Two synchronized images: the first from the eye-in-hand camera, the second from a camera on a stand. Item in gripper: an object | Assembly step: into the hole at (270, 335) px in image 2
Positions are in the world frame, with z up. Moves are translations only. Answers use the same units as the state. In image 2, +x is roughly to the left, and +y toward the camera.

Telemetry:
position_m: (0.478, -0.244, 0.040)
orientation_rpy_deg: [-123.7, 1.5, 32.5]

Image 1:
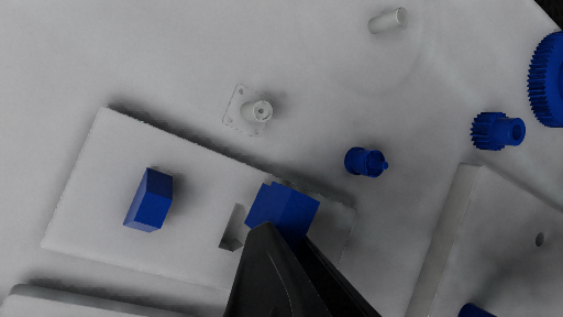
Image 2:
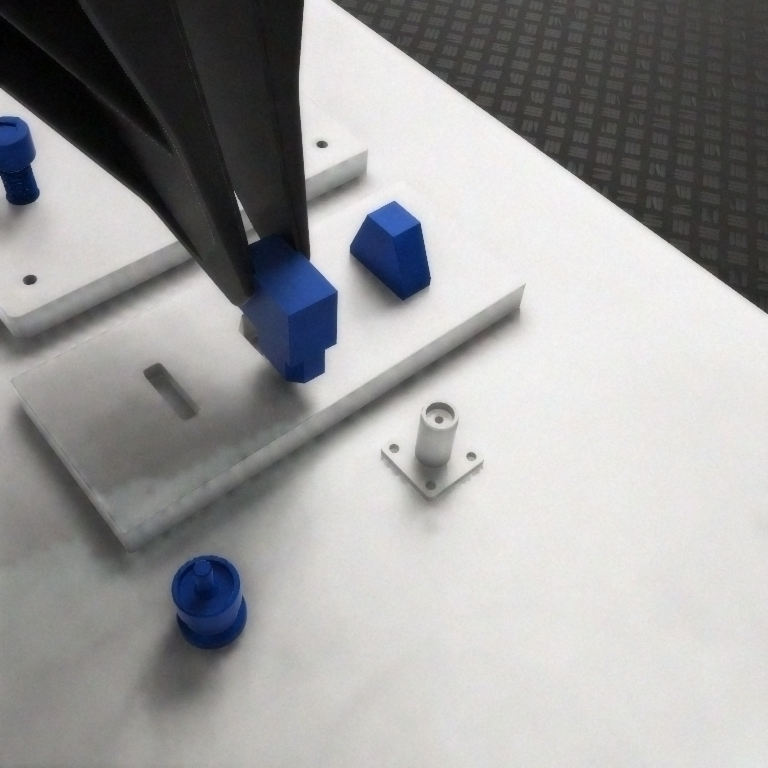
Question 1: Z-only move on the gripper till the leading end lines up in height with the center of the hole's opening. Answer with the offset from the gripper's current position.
(0.000, 0.000, -0.006)

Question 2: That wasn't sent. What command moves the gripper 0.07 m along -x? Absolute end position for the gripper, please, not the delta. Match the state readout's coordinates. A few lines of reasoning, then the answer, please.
Now at (0.478, -0.244, 0.040)
Move by (-0.070, 0.000, 0.000)
x: 0.478 - 0.070 = 0.408
y: -0.244 + 0.000 = -0.244
z: 0.040 + 0.000 = 0.040
Final answer: (0.408, -0.244, 0.040)
